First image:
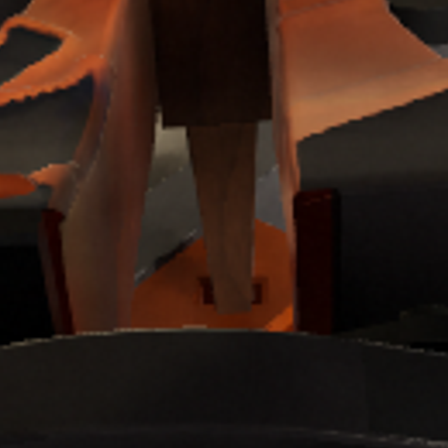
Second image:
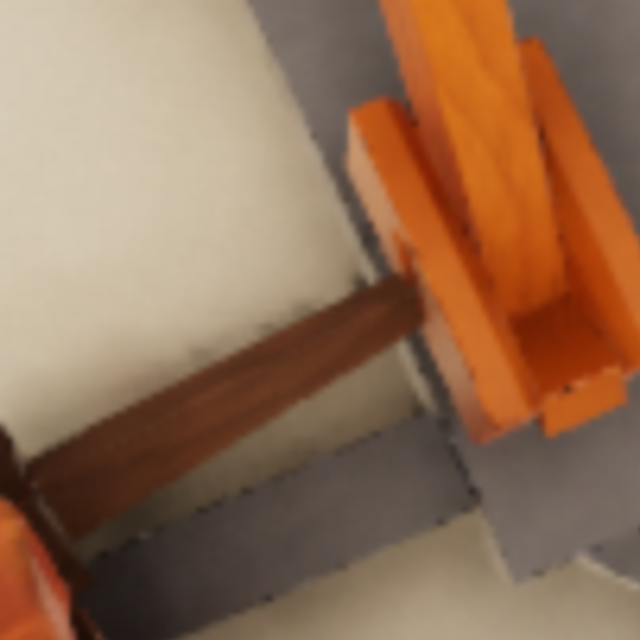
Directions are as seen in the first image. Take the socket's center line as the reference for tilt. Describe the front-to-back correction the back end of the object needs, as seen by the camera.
Leaning away from the camera
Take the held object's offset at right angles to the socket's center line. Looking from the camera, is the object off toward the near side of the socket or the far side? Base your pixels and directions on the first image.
Near side
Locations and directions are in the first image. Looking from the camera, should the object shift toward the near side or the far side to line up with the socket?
Far side
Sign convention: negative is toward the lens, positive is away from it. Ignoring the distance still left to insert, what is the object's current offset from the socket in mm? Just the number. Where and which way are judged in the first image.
-4.1
